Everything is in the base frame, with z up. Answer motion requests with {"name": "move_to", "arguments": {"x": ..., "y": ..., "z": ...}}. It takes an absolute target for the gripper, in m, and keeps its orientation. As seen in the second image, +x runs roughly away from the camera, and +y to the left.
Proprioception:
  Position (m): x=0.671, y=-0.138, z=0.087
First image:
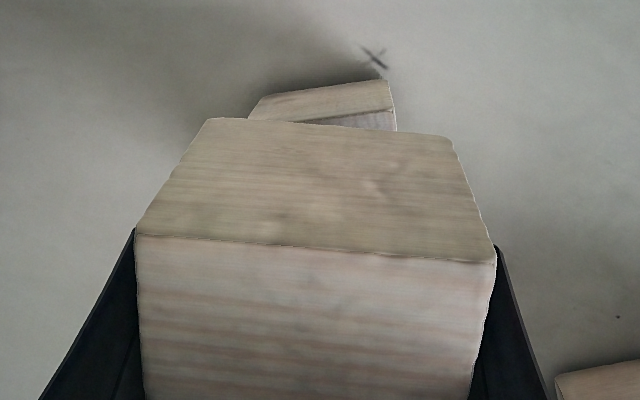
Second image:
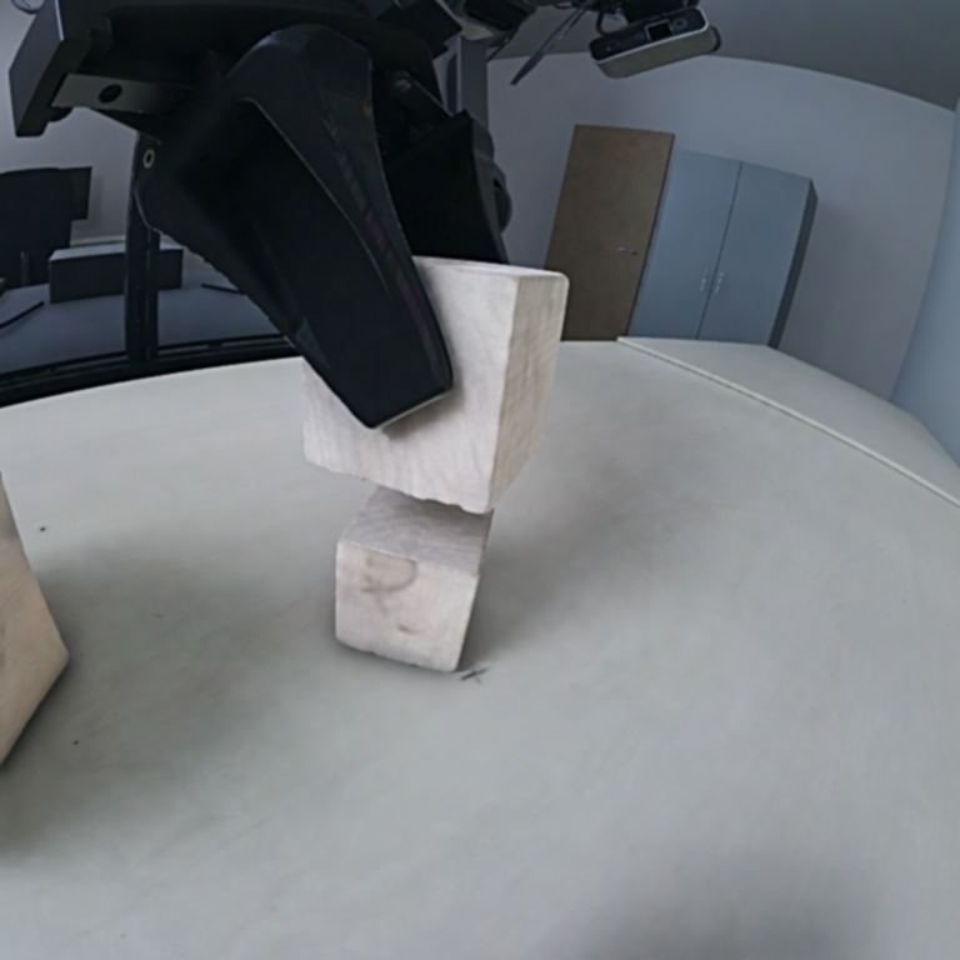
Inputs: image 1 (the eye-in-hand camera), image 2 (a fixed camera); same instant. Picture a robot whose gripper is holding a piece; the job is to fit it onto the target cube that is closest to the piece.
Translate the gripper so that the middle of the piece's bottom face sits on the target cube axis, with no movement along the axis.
{"name": "move_to", "arguments": {"x": 0.671, "y": -0.138, "z": 0.087}}
